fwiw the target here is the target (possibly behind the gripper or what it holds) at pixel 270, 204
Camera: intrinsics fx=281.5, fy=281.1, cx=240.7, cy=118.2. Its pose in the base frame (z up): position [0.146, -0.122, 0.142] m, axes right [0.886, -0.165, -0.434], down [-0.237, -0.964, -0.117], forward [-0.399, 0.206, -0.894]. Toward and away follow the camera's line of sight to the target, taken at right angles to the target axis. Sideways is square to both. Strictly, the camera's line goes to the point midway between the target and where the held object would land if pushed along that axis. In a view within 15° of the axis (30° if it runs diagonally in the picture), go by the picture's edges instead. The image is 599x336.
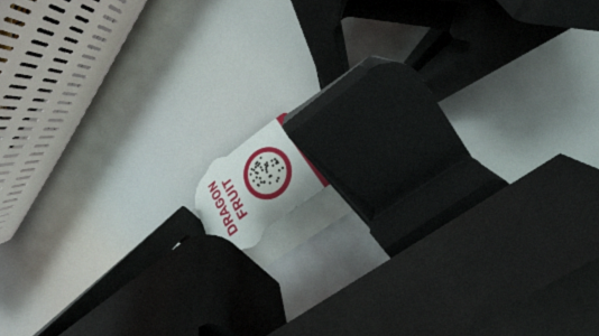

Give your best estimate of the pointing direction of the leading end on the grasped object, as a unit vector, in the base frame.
[0.05, -0.21, -0.98]
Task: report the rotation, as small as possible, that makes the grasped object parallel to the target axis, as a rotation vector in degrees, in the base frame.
[12, 3, 0]
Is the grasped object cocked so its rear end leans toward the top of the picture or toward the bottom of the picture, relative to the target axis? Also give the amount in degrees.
up, 13 degrees
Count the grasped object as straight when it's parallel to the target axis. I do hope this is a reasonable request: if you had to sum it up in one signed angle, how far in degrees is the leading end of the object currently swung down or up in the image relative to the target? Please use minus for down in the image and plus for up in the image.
-13°
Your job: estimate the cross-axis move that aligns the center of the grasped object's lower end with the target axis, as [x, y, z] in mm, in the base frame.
[-1.4, -11.4, 0.0]
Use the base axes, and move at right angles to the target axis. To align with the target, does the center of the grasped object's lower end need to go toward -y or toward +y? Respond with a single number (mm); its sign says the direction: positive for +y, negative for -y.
-11.4
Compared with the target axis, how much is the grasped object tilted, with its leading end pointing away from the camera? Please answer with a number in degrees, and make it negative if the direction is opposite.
-1
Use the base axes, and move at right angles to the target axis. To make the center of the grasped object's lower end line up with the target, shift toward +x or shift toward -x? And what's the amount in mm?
-x, 1.4 mm
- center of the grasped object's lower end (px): [253, 185]
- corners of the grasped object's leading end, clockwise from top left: [188, 189], [286, 110], [338, 179], [217, 264]
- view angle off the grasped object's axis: 29 degrees
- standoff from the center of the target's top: 20.2 mm
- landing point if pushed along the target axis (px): [268, 181]
